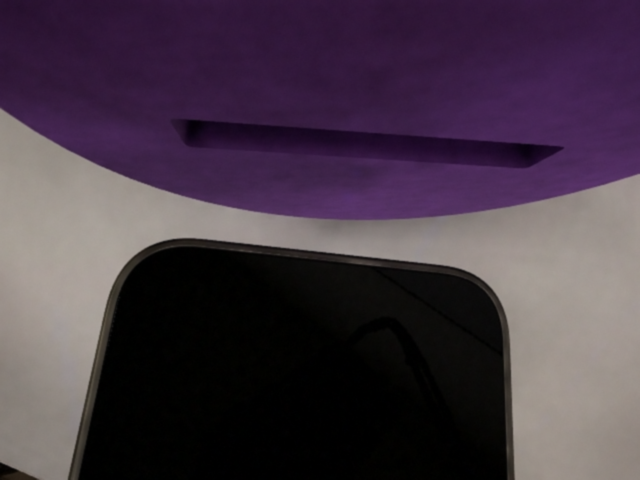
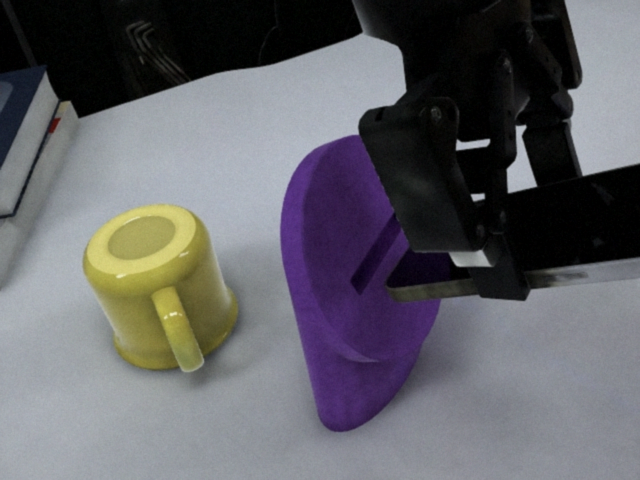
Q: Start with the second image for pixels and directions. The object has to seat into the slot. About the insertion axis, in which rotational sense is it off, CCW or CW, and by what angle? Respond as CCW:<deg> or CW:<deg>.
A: CW:2

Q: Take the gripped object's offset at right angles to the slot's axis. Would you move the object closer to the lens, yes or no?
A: No

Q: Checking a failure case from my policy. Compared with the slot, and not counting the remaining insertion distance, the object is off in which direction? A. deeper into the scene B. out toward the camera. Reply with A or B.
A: B

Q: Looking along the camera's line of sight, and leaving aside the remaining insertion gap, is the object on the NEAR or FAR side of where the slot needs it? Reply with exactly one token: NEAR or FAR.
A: NEAR

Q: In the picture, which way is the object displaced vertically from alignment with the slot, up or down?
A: Down

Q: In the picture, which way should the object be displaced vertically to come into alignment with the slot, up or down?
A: Up

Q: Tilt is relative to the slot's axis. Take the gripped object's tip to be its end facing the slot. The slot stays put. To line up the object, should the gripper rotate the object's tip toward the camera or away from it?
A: Rotate the tip 5° toward the camera.
